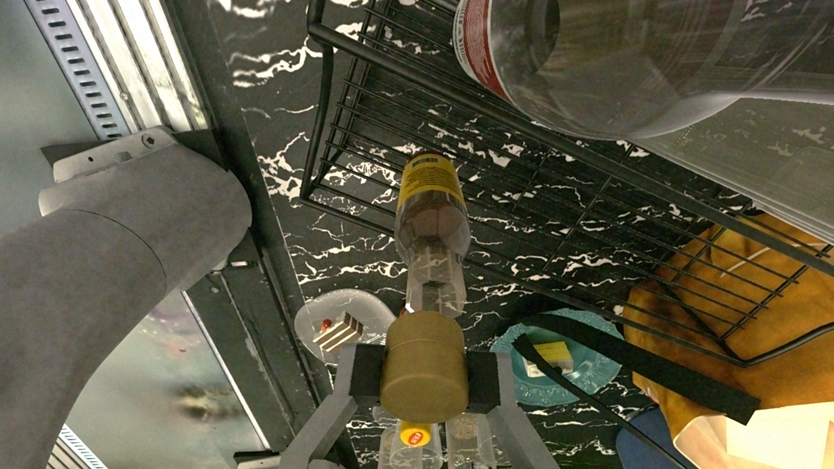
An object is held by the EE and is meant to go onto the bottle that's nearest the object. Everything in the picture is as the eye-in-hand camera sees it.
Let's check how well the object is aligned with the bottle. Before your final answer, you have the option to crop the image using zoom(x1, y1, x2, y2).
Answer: zoom(360, 210, 540, 390)
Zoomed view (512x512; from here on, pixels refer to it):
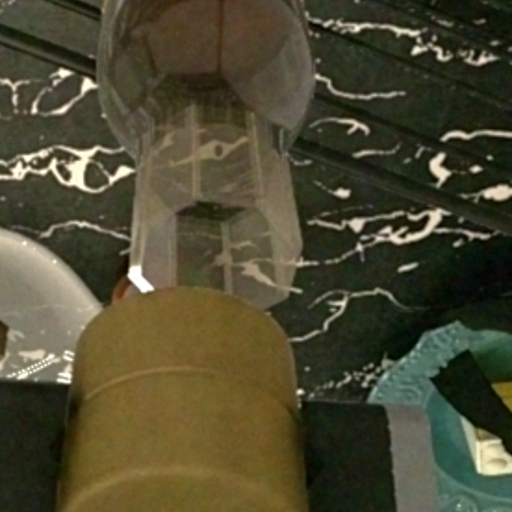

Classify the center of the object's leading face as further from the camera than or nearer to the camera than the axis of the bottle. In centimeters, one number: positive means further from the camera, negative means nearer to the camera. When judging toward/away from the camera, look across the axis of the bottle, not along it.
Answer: 1.00

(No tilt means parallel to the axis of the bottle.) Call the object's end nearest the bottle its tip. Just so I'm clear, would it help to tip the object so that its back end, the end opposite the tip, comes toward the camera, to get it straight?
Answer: Yes
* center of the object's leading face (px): (183, 360)
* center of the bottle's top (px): (214, 261)
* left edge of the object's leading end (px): (74, 361)
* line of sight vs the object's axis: 50.4°
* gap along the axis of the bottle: 0.83 cm
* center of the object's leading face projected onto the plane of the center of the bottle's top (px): (183, 317)
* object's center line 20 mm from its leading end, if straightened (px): (183, 486)
